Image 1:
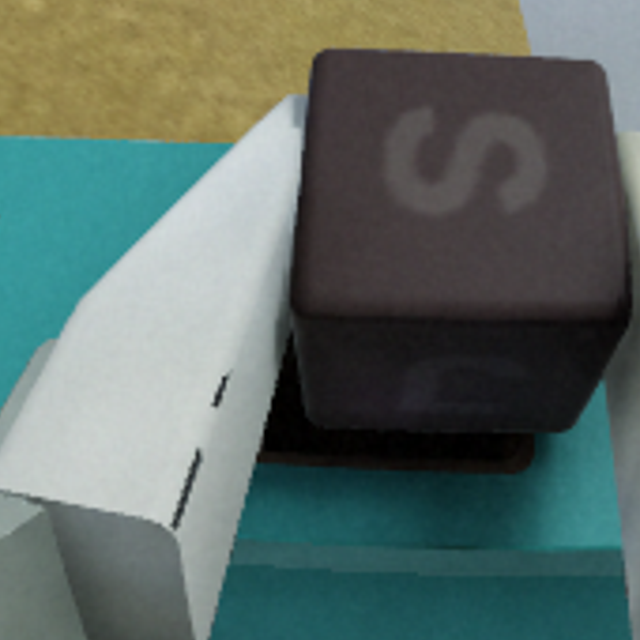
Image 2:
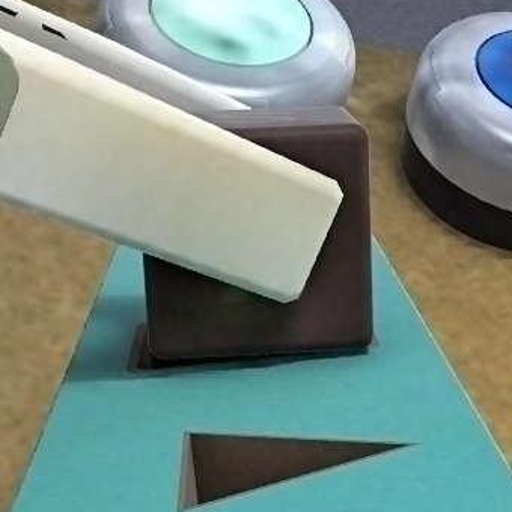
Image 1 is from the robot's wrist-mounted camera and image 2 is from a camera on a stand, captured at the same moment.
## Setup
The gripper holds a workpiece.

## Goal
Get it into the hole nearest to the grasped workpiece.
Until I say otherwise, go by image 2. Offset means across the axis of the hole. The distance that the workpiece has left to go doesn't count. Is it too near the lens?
Yes

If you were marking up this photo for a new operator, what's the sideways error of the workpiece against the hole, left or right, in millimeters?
Right, 1 mm

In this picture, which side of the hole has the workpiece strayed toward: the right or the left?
It has strayed toward the right.

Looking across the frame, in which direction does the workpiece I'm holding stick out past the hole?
To the right.

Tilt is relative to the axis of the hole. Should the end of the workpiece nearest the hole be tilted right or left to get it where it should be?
right

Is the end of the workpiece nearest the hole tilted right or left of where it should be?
left

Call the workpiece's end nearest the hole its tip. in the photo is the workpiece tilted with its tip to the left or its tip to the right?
left
